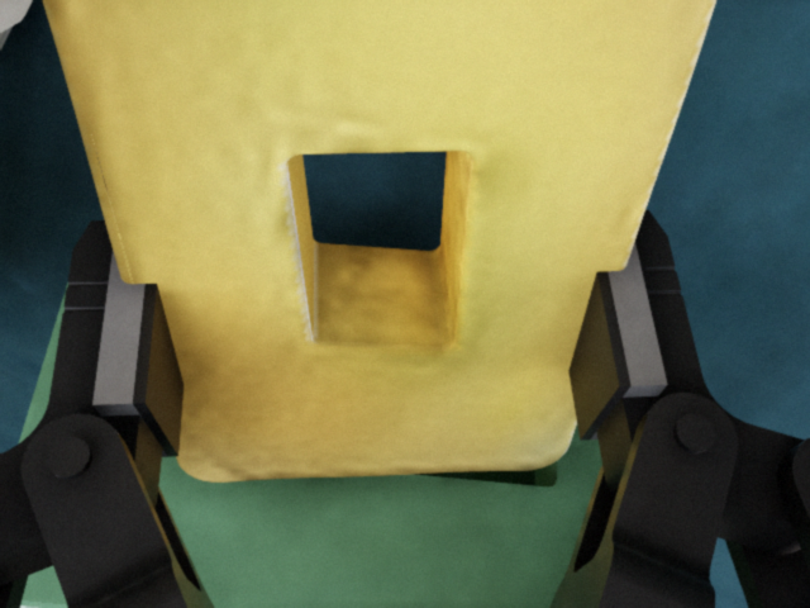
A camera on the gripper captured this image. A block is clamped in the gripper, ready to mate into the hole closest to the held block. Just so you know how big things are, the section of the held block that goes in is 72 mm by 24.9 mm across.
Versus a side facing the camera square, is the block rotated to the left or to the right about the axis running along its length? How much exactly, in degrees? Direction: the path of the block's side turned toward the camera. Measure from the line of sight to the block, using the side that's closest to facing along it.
3.3° right
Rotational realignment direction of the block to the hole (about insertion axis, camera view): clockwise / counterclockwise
clockwise
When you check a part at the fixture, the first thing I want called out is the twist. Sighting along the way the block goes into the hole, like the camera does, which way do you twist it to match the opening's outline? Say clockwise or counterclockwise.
clockwise
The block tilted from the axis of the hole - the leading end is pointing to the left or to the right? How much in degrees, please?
5.8° left
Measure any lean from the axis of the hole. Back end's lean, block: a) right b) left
a
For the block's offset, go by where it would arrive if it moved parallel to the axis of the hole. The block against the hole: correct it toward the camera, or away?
away
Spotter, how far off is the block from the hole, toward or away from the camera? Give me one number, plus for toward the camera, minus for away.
+8.7 mm
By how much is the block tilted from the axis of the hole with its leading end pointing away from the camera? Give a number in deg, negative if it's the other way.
-17.6
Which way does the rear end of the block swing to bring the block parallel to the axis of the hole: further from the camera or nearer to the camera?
nearer
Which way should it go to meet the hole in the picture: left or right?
Right
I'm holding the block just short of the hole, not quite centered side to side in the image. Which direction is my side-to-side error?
Leftward.
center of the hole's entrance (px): (376, 400)
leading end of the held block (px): (374, 425)
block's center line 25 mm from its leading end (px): (375, 344)
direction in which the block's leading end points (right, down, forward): [-0.04, 0.69, 0.73]
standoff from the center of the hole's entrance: 10.1 mm
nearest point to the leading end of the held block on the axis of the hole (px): (374, 384)
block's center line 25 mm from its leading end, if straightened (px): (367, 383)
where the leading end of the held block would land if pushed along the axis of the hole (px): (376, 439)
